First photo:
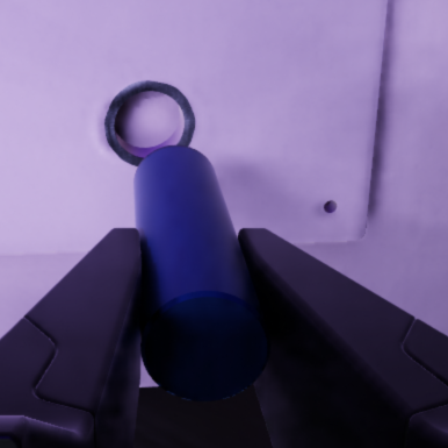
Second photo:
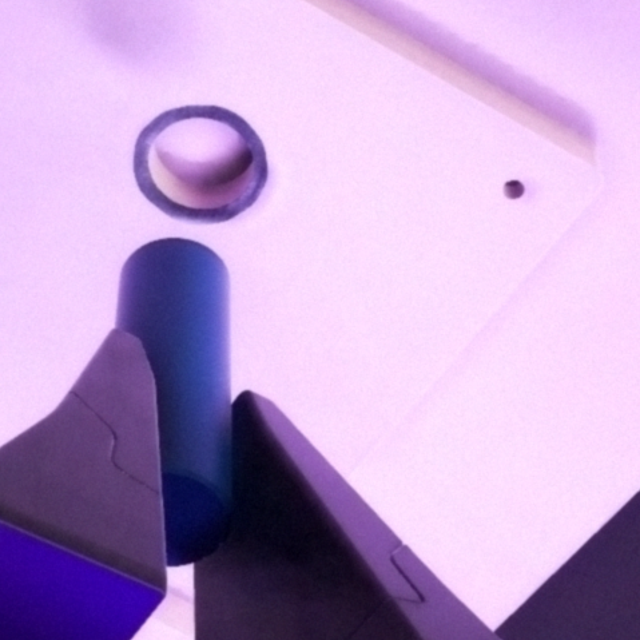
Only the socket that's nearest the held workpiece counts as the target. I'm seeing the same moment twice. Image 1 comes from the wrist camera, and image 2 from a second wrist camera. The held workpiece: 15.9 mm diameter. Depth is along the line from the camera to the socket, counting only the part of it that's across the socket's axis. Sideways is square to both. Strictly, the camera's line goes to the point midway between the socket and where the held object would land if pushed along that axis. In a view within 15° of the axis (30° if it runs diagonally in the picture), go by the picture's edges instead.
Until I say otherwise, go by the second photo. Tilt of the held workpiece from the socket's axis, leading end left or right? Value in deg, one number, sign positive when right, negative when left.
-4.6
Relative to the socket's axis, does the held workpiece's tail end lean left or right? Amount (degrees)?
Right, 4.6°
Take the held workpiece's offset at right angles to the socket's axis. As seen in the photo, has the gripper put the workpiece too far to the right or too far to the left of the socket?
It has put it too far to the left.
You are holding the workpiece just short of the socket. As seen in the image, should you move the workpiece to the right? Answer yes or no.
Yes
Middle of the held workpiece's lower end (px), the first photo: (174,183)
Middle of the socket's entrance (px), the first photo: (149,125)
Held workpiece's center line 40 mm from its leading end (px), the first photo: (197,304)
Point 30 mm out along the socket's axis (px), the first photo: (167,172)
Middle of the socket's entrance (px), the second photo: (200,165)
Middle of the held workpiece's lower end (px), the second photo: (174,282)
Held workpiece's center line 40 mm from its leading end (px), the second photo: (166,467)
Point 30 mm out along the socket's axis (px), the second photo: (182,265)
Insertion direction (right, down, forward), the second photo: [0.14, -0.54, 0.83]
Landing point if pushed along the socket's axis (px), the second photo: (197,162)
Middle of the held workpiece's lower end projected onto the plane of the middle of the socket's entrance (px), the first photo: (152,126)
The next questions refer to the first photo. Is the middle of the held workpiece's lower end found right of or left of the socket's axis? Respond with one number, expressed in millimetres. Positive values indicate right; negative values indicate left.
0.6
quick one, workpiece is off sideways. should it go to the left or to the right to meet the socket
to the left
